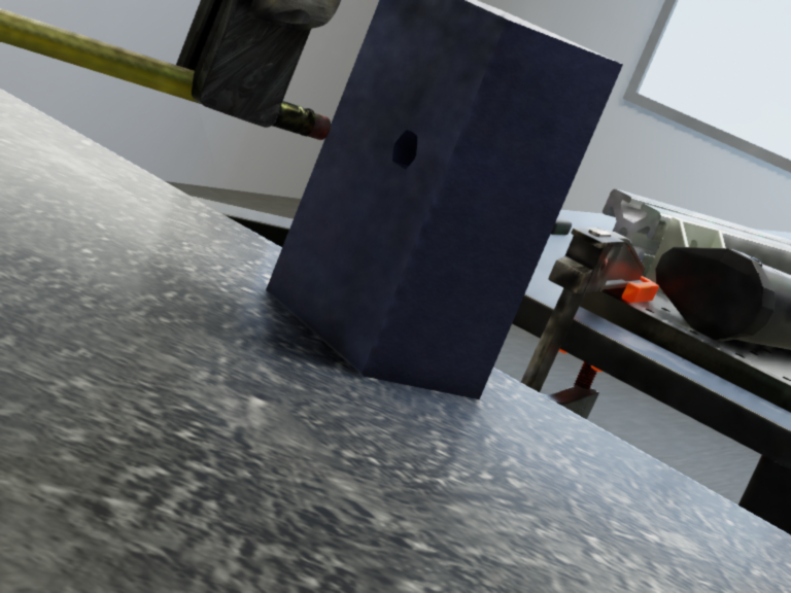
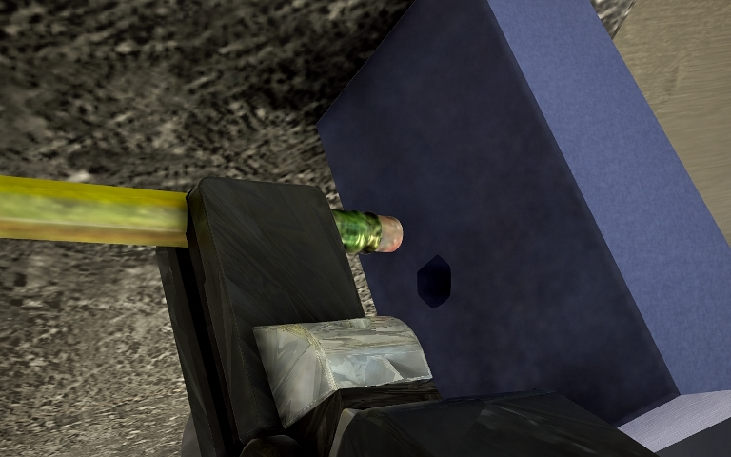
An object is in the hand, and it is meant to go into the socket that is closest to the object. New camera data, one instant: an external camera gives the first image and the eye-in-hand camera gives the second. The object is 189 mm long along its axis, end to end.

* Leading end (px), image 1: x=325, y=129
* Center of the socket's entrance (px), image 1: x=404, y=150
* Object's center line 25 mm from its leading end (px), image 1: x=240, y=102
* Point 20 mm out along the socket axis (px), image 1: x=340, y=131
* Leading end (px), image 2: x=393, y=234
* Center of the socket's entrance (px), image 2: x=433, y=280
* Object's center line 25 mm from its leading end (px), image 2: x=270, y=225
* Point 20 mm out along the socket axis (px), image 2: x=350, y=277
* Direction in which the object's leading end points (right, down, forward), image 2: [0.79, 0.06, 0.61]
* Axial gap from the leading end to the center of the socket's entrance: 17.2 mm
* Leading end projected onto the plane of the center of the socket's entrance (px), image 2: x=464, y=239
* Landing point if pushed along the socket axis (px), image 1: x=379, y=145

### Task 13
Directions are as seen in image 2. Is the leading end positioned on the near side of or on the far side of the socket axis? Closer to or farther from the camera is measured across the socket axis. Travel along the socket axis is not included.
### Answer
Near side

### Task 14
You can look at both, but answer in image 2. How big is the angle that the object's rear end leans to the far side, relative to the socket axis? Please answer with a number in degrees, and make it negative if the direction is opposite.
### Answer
-1
